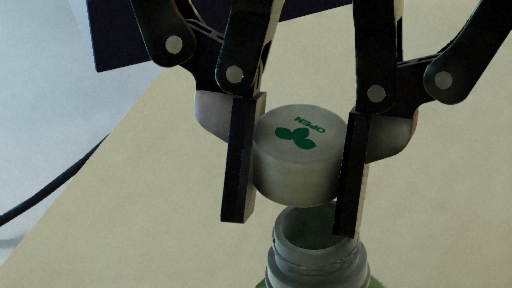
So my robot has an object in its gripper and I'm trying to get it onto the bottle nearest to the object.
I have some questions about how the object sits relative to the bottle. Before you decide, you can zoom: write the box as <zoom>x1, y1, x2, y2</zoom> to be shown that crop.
<zoom>220, 118, 390, 288</zoom>
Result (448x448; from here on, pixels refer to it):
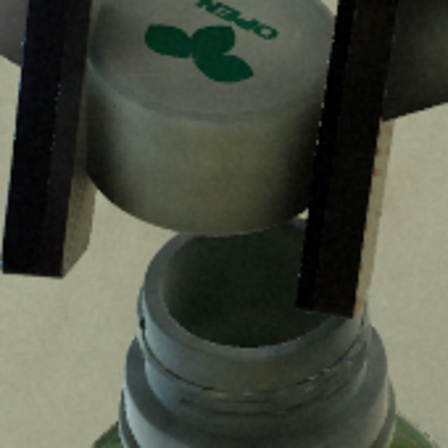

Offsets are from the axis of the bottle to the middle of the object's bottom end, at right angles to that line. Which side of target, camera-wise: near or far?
Far.

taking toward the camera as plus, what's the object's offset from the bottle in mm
-4.7 mm

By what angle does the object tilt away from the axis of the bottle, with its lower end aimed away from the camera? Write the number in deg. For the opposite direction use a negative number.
-2

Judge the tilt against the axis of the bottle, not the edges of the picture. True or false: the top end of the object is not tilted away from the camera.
False

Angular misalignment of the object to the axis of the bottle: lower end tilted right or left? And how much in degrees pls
4° left

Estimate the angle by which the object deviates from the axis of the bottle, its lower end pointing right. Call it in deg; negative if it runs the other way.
-4

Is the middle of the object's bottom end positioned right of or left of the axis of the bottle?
left
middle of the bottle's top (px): [251, 283]
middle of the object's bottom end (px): [210, 155]
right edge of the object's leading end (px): [341, 156]
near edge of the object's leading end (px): [215, 241]
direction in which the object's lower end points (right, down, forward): [-0.02, 0.78, 0.63]
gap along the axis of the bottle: 15.9 mm
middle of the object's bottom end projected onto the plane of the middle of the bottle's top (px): [216, 257]
